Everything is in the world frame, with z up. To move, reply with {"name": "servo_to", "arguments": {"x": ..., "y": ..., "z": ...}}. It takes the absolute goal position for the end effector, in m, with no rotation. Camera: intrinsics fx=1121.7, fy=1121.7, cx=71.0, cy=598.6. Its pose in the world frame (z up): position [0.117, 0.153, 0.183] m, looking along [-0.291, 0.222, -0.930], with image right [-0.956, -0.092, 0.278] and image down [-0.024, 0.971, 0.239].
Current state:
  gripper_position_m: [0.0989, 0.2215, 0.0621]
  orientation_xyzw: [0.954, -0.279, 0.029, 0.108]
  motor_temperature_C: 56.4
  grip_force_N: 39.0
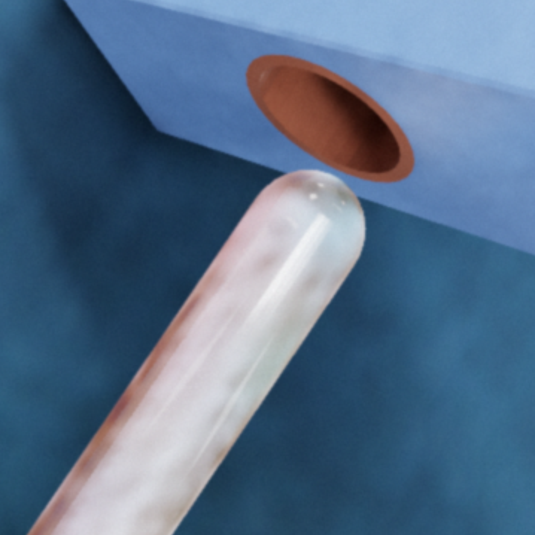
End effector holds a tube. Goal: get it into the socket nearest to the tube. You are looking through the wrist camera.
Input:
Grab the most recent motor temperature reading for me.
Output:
56.4 C
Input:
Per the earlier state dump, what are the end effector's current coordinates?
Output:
[0.0989, 0.2215, 0.0621]
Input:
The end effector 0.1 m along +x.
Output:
{"name": "servo_to", "arguments": {"x": 0.1989, "y": 0.2215, "z": 0.0621}}
